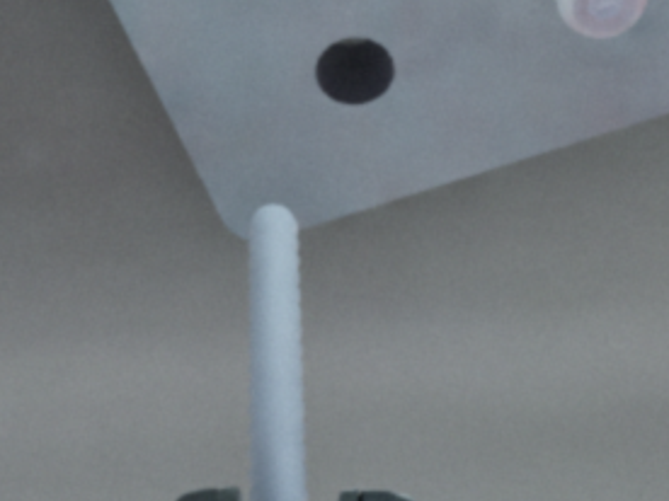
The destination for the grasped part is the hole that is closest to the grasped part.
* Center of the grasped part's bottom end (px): (272, 221)
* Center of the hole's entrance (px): (355, 71)
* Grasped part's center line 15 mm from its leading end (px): (275, 359)
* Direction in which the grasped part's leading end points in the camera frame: [-0.03, -0.51, 0.86]
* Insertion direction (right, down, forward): [-0.02, -0.52, 0.85]
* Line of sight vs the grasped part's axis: 36 degrees
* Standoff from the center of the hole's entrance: 14 mm
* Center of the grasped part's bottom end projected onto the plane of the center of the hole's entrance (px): (271, 111)
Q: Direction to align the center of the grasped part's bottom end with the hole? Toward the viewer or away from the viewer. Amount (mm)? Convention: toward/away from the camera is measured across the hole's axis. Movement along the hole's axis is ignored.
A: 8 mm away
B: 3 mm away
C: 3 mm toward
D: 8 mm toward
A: C
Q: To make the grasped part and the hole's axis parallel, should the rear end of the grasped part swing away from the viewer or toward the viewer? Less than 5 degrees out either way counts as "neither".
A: neither
